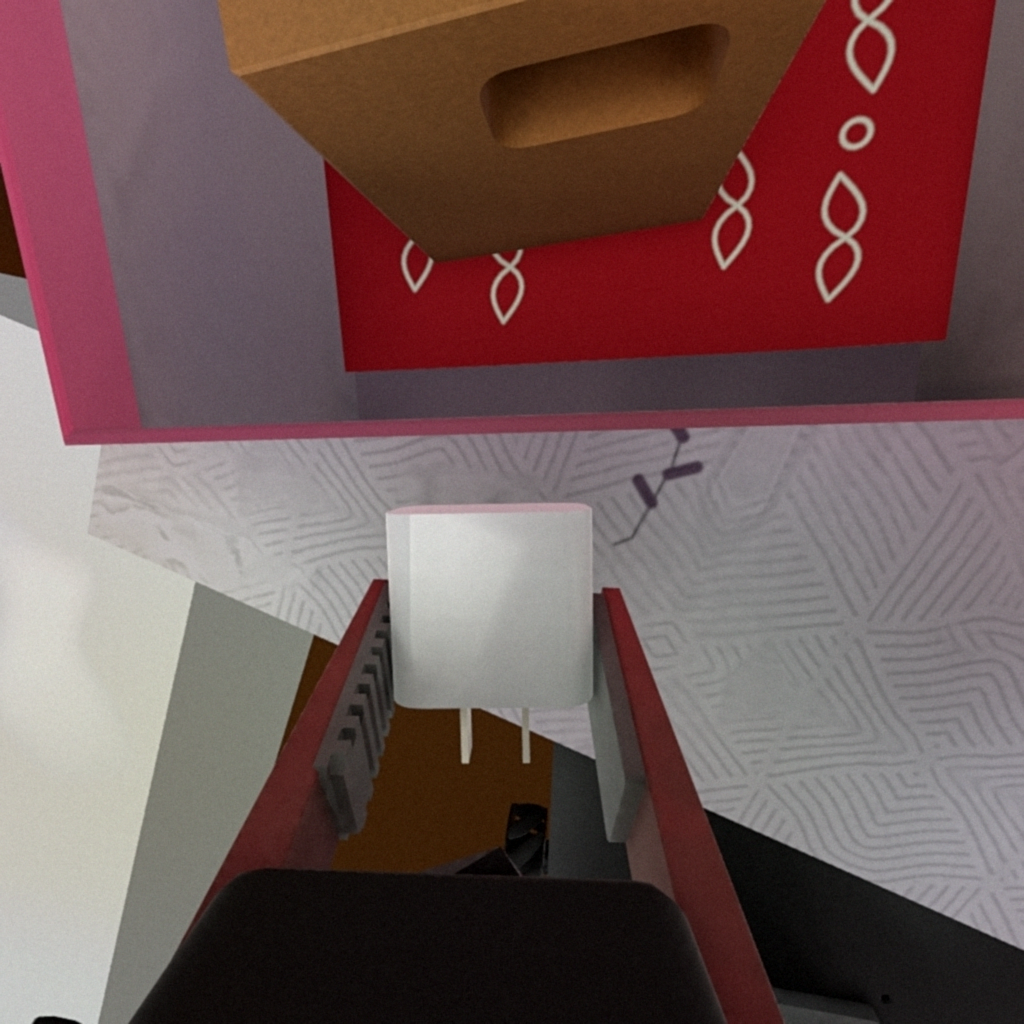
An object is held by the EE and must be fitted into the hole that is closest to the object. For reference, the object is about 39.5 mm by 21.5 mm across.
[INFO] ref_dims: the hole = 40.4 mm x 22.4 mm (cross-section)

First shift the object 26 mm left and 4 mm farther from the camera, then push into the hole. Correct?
Not yet. That move goes the wrong way. Swing the object's back end 4° right and 6° farther from the camera, pivoting on its leading end. Roll it 9° counterclockwise, as seen from its back end. Shift the object 26 mm right and 4 mm farther from the camera. Then slide it straight in.

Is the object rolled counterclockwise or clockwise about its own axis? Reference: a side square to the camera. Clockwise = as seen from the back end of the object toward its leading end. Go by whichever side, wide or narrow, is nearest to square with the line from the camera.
counterclockwise

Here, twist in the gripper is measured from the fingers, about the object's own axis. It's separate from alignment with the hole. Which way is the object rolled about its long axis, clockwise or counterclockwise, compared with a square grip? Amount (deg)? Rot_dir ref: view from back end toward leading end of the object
1° counterclockwise
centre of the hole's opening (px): [598, 95]
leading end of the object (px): [490, 508]
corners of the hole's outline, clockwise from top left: [470, 78], [741, 13], [705, 110], [498, 153]
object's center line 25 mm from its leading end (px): [493, 628]
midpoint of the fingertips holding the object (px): [495, 618]
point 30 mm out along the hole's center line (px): [607, 279]
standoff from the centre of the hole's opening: 71 mm
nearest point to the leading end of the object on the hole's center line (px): [619, 494]
